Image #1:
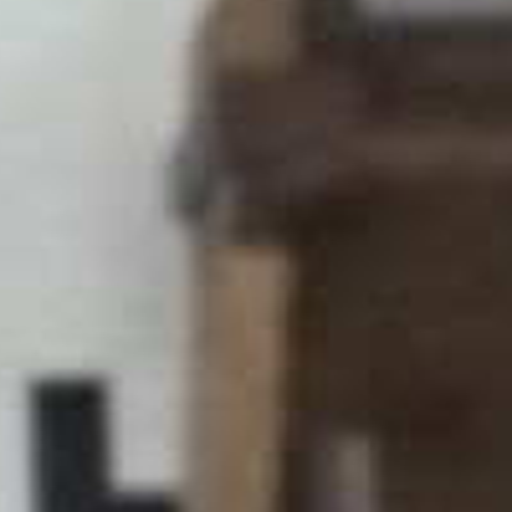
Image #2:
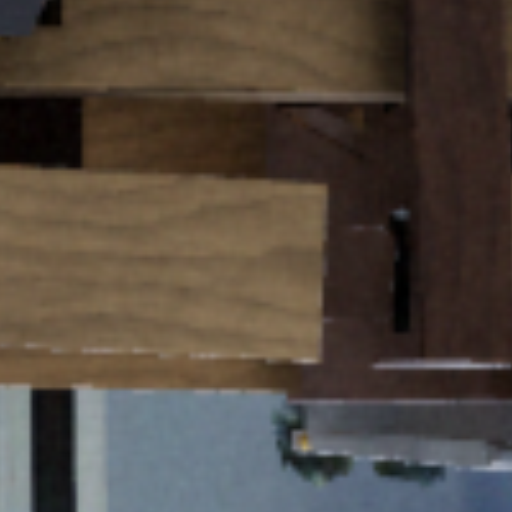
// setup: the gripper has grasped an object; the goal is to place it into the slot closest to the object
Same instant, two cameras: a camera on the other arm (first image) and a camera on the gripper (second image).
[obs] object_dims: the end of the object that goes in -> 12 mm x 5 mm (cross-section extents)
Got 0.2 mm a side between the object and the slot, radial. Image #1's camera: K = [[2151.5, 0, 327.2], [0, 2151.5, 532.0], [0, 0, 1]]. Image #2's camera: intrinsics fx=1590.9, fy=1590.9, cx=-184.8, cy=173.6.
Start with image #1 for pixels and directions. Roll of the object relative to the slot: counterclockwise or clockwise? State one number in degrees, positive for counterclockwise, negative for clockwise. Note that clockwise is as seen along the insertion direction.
-6
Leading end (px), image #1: (243, 177)
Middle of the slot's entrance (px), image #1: (260, 162)
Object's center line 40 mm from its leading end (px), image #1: (227, 466)
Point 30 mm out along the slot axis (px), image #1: (271, 379)
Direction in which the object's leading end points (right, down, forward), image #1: [0.06, -0.99, -0.10]
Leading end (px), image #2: (389, 275)
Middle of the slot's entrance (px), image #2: (399, 271)
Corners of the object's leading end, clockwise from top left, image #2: (383, 230), (398, 230), (395, 321), (380, 319)
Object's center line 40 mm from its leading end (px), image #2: (77, 259)
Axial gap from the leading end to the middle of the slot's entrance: 2.1 mm
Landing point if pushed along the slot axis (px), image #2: (406, 275)
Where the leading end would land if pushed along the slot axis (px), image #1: (243, 162)
